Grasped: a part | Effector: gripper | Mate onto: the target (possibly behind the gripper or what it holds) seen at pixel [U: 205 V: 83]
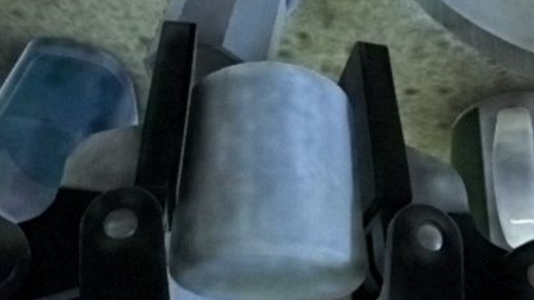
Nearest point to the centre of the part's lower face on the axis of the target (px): (196,110)

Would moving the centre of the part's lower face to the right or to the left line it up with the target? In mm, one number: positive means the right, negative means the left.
-15.2

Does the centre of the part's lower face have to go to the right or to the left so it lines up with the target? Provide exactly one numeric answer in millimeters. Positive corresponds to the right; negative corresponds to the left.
-15.2

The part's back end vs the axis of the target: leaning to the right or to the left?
Right
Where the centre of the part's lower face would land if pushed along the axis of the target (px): (275,79)
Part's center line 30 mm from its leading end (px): (265,246)
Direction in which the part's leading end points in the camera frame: [0.00, -0.79, 0.61]
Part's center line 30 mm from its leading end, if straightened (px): (239,243)
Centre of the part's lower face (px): (269,107)

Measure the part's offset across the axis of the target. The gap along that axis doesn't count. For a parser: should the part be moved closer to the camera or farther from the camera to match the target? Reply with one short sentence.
It should be moved farther from the camera.

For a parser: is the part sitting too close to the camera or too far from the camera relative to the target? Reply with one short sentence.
It is too close to the camera.
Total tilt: 9°
